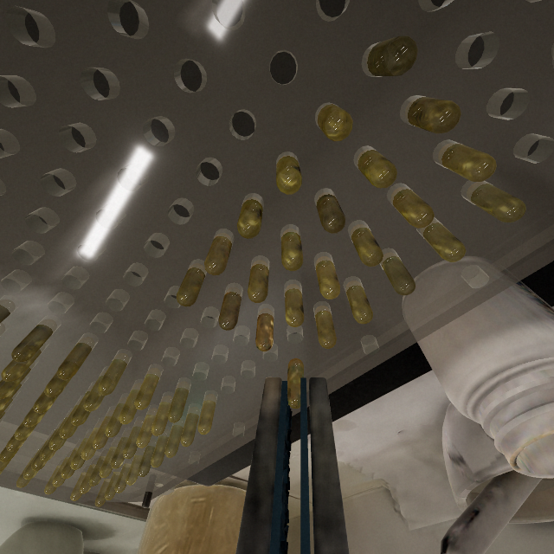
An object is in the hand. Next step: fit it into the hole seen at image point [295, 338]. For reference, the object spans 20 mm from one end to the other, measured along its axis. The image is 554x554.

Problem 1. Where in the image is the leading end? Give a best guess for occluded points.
(295, 359)

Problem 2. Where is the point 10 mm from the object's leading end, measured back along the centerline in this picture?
(295, 382)

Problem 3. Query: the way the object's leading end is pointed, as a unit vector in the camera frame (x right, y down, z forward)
[0.06, -0.59, 0.80]

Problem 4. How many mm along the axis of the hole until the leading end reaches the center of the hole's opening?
6.2 mm

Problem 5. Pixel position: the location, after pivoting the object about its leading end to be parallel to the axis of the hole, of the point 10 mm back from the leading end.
(297, 382)

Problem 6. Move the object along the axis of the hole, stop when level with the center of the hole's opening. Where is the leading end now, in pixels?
(295, 347)

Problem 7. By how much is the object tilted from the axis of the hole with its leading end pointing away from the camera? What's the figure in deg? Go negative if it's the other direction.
-1

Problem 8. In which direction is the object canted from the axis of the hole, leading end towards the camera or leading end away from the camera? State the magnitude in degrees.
1° towards

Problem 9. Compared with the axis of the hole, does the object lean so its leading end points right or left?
right

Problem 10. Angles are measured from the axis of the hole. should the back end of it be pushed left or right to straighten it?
right

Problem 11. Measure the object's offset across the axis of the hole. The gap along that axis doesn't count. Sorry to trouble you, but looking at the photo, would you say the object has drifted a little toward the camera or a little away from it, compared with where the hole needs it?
away

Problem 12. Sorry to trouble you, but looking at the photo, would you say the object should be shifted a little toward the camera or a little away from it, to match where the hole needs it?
toward

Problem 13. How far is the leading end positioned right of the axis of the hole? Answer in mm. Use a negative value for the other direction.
-0.2

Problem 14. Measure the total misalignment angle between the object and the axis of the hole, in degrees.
4
